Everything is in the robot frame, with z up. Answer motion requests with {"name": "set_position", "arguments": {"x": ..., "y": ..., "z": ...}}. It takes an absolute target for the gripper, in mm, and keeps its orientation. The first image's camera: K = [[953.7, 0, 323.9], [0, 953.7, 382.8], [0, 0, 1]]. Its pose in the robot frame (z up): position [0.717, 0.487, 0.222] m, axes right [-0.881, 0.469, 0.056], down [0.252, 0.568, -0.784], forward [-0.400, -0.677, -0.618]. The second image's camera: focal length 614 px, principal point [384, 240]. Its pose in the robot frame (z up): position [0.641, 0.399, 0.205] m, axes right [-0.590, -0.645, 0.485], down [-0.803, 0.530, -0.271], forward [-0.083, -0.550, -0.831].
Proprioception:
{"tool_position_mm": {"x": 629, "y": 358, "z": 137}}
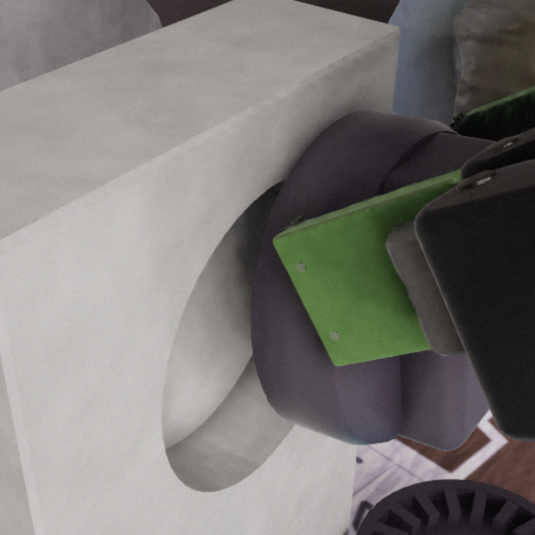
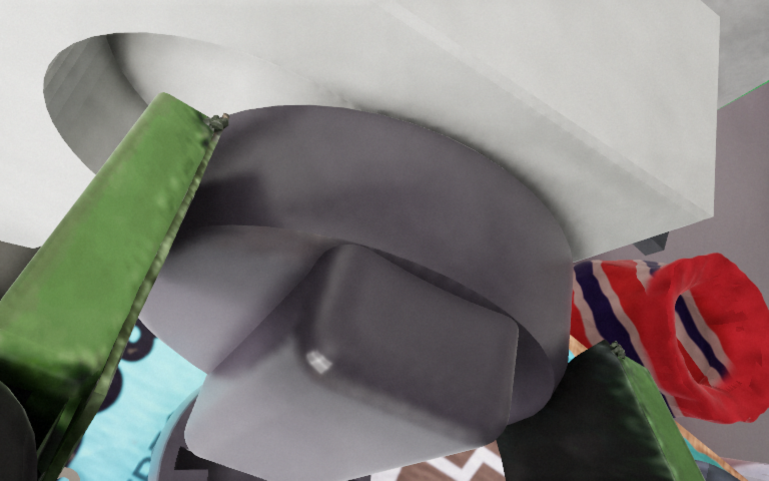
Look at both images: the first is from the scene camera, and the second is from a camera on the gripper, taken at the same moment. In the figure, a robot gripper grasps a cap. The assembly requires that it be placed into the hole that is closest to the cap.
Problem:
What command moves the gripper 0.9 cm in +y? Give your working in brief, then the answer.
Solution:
Now at {"x": 629, "y": 358, "z": 137}
Move by {"x": 0, "y": 9, "z": 0}
x: 629 + 0 = 629
y: 358 + 9 = 367
z: 137 + 0 = 137
So: {"name": "set_position", "arguments": {"x": 629, "y": 367, "z": 137}}
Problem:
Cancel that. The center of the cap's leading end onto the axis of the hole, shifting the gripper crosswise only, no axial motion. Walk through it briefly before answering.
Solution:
Now at {"x": 629, "y": 358, "z": 137}
Move by {"x": 16, "y": 9, "z": -7}
x: 629 + 16 = 645
y: 358 + 9 = 367
z: 137 - 7 = 130
So: {"name": "set_position", "arguments": {"x": 645, "y": 367, "z": 130}}
